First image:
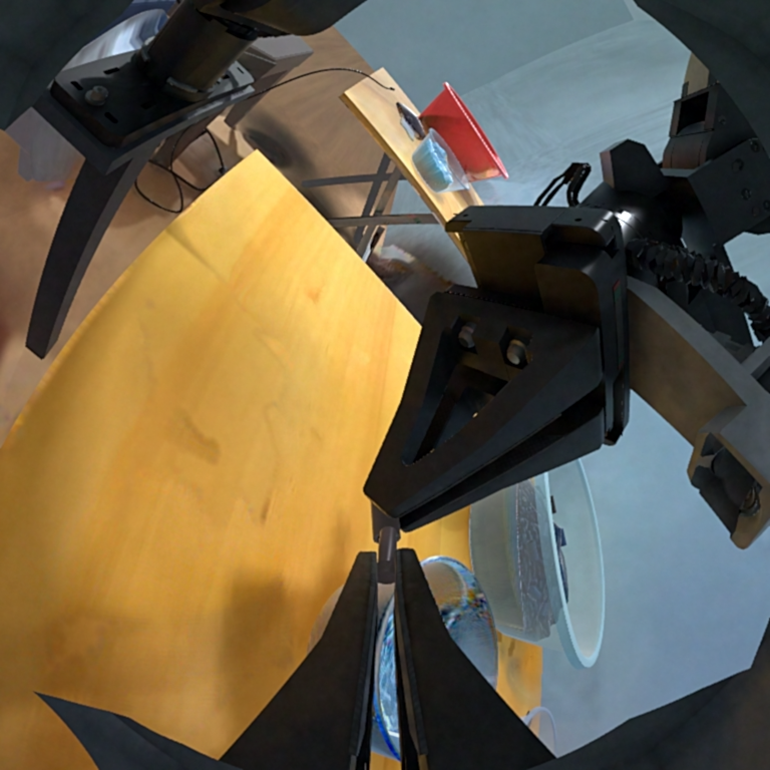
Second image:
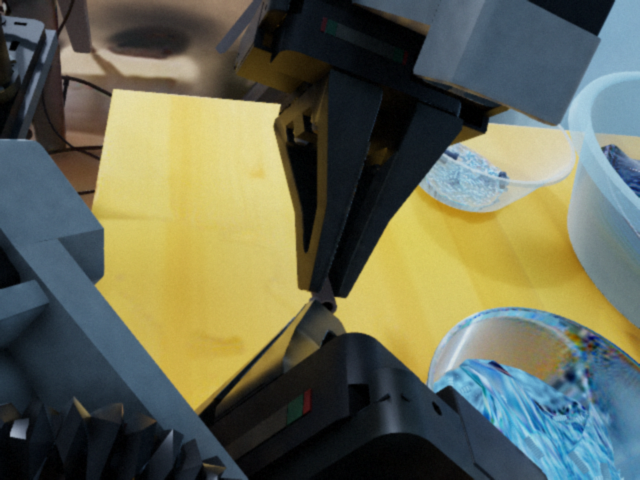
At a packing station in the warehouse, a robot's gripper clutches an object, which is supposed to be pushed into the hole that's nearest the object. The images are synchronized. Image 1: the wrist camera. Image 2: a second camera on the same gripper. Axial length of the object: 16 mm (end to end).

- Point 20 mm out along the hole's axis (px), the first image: (391, 599)
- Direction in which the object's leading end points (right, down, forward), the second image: [0.04, -0.52, 0.86]
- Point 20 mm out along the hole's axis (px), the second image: (335, 345)

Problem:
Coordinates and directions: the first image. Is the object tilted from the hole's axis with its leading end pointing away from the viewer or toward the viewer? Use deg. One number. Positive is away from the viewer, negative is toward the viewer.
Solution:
9
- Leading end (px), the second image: (314, 301)
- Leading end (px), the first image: (388, 531)
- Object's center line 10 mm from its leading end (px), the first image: (386, 559)
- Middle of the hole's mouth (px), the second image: (326, 308)

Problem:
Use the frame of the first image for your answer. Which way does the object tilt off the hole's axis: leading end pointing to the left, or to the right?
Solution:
Right

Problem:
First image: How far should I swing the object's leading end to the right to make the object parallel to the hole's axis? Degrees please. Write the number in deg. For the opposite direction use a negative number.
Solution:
-6
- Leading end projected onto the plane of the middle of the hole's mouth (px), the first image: (388, 526)
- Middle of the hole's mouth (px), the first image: (387, 538)
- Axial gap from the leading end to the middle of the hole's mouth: 1.8 mm
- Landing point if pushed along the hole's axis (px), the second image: (314, 298)

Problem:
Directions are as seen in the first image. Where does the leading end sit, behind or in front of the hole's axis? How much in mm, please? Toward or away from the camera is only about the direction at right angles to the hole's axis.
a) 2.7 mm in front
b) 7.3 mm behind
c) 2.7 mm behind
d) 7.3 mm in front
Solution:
d

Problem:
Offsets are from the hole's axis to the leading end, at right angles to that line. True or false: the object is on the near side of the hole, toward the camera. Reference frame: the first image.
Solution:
True

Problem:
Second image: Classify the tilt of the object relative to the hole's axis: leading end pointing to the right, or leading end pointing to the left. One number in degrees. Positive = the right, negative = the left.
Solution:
10

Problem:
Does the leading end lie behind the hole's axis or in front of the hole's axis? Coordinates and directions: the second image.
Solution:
In front

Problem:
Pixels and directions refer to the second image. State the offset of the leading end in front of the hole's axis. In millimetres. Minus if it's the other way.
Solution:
6.2
